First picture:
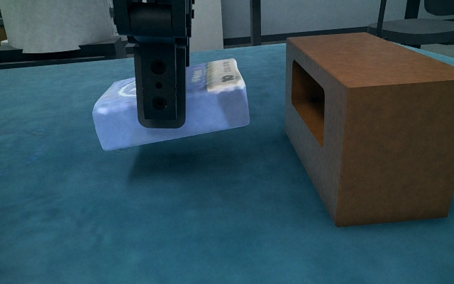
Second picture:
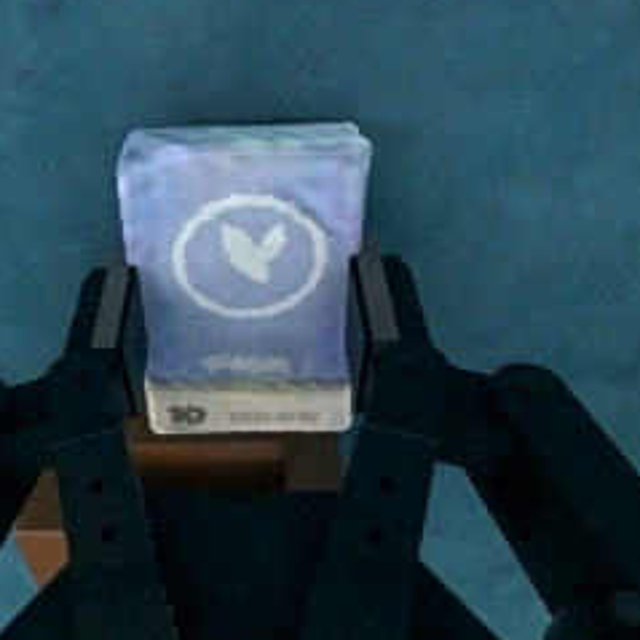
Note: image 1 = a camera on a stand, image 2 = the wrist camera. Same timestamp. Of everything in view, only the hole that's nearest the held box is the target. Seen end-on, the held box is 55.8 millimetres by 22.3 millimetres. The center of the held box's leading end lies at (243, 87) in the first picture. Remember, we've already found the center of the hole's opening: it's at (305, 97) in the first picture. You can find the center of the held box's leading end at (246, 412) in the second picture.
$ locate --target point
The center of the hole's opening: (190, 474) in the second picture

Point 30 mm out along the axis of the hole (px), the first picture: (246, 102)
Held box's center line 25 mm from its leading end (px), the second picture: (244, 335)
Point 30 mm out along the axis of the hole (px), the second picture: (180, 406)
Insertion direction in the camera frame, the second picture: [0.10, 0.75, 0.65]
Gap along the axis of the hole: 29 mm
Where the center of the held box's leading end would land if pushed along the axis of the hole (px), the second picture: (250, 479)
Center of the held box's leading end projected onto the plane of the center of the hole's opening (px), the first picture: (296, 83)
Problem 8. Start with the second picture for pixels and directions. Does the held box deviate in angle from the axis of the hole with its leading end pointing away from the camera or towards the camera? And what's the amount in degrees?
7° towards
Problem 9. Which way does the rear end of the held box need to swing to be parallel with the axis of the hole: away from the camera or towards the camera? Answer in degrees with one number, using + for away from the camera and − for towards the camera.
-7
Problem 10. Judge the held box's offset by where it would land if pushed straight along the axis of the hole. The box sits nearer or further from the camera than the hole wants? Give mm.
Nearer, 4 mm.
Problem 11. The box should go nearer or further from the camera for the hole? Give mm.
Further, 4 mm.
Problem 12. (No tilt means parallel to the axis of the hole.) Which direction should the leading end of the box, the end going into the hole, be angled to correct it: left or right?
right
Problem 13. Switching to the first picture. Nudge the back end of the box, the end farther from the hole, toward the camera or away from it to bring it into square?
Toward the camera
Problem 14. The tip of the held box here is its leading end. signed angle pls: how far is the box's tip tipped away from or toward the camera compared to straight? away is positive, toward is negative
-3°
